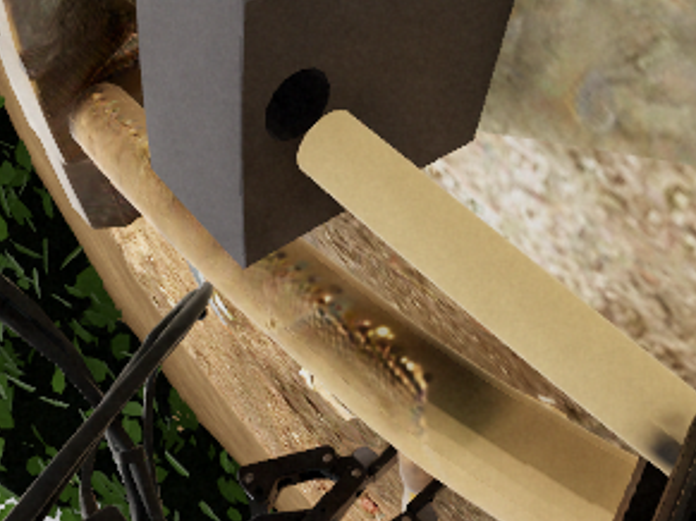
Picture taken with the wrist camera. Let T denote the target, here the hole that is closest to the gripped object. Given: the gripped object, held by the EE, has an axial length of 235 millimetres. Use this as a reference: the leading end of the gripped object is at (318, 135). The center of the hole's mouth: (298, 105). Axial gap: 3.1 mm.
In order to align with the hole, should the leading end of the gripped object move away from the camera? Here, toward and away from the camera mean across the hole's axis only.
no
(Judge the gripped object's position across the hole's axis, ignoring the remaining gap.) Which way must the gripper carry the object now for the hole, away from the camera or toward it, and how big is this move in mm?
Toward the camera, 6.8 mm.
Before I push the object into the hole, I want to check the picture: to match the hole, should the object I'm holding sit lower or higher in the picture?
higher
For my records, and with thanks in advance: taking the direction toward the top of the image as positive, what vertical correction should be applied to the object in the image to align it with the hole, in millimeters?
+2.0 mm
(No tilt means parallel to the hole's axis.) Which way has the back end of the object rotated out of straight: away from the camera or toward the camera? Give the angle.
Away from the camera, 13°
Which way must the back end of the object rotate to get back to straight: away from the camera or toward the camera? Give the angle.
Toward the camera, 13°
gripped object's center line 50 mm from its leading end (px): (525, 300)
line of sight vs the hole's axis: 52 degrees
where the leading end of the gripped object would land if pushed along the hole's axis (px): (308, 127)
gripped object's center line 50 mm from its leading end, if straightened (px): (516, 298)
